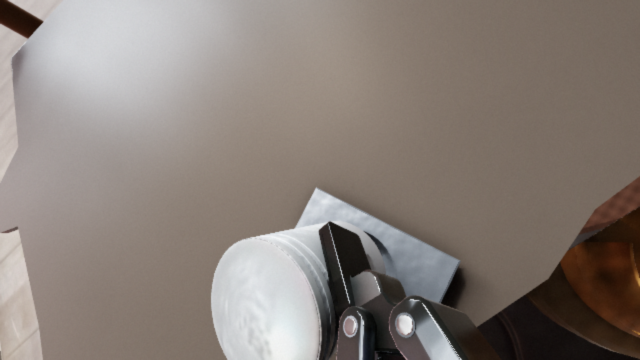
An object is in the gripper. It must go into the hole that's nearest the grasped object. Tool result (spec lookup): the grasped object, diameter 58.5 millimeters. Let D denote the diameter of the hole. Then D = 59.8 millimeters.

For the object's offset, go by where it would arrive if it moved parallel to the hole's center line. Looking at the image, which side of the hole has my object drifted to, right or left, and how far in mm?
Left, 1.8 mm

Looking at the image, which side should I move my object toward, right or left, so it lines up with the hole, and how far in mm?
Right, 1.8 mm

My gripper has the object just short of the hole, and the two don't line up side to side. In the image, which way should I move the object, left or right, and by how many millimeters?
Right, 1.8 mm

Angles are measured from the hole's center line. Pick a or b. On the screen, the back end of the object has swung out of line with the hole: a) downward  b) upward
a

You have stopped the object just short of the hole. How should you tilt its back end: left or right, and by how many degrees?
Right, 15°

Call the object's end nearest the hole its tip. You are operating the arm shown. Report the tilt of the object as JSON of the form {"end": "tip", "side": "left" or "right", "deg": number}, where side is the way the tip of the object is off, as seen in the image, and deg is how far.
{"end": "tip", "side": "right", "deg": 15}

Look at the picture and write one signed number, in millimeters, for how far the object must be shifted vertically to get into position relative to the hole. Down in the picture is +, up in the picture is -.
+4.4 mm
